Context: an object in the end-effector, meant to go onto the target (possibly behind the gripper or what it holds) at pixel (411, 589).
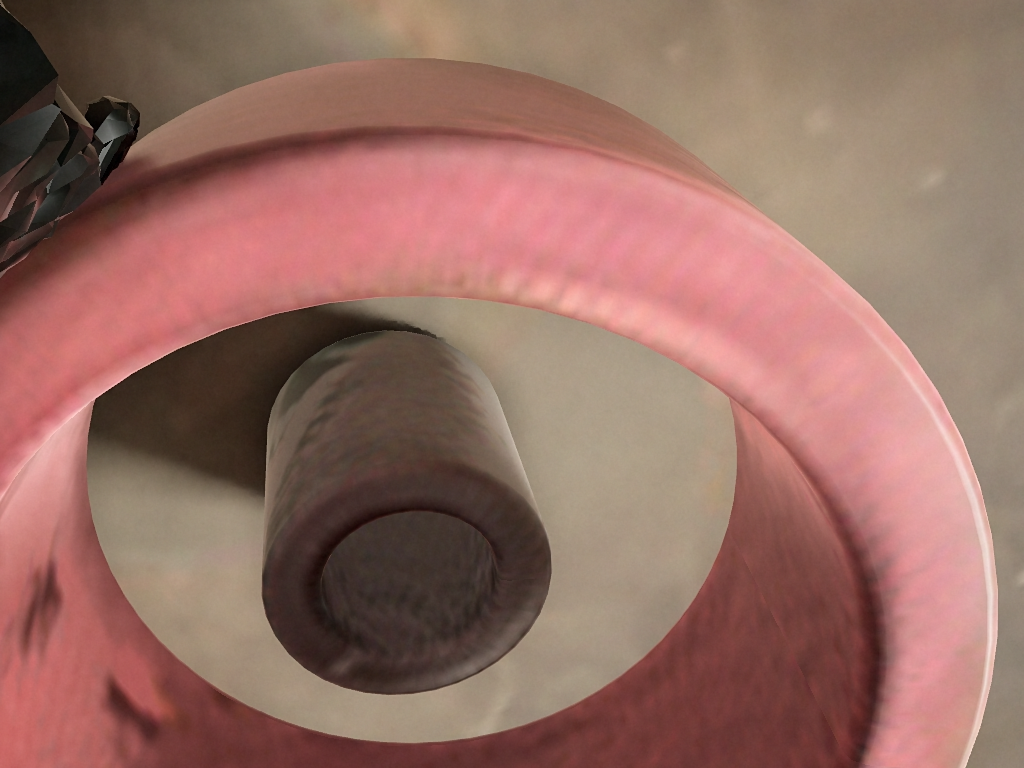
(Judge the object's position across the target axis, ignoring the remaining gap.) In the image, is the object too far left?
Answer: No
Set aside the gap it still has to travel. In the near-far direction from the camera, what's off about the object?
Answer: It's too near the camera.
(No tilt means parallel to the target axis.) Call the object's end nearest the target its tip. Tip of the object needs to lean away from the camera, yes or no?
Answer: No
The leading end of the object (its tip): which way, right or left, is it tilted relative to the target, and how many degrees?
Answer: Right, 6°
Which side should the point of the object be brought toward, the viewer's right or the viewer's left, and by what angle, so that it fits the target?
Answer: The viewer's left, 6°
